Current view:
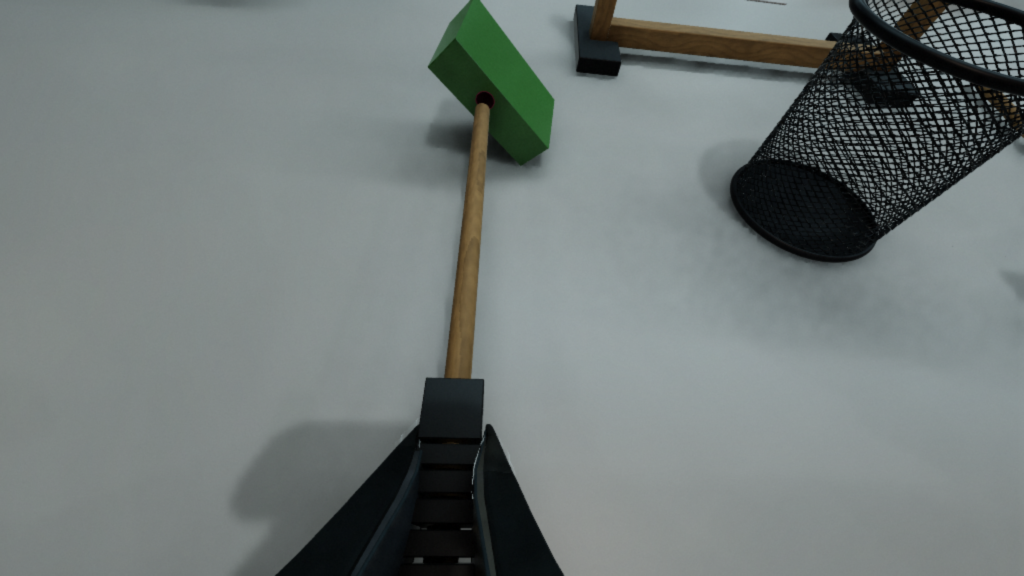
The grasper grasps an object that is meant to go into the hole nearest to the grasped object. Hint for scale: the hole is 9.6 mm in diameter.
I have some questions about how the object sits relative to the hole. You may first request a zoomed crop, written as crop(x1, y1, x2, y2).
crop(420, 50, 520, 150)
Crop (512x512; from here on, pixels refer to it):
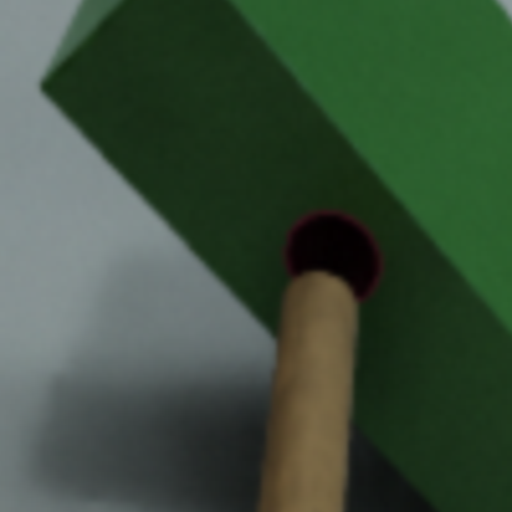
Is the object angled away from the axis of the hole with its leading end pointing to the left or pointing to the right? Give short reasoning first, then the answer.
Leading end at (320, 303)
20 mm back along its center line: (310, 409)
If it were straight, that would be at (285, 416)
The difference has a component of 21.3 px to the right
At about 10.31 px/mm, that's 21.3 / 10.31 = 2.1 mm
Its rear end leans asin(2.1 / 20) = 6° that way, so its leading end points to the left
Answer: left
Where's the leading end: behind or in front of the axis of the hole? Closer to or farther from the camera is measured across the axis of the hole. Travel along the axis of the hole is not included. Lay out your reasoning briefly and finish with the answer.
Leading end at (320, 303), hole at (333, 260)
Gap along the axis ≈ 3.5 mm
Pushed straight in, it lands at (325, 284)
Its miss has a component of 25.9 px away from the viewer
Scale that way ≈ 8.78 px/mm
Offset = 25.9 / 8.78 = 2.9 mm
Answer: behind
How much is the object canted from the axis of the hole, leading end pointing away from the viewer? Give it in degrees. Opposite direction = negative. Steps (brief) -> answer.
If it were straight, the object would be seen about 33° from end-on
It's seen about 29° from end-on
Its rear end leans 33 - 29 = 4° toward the viewer, so its leading end points away from the viewer
Answer: 4
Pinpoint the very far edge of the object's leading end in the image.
(310, 337)
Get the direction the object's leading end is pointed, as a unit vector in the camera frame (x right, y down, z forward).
[0.00, -0.81, 0.59]
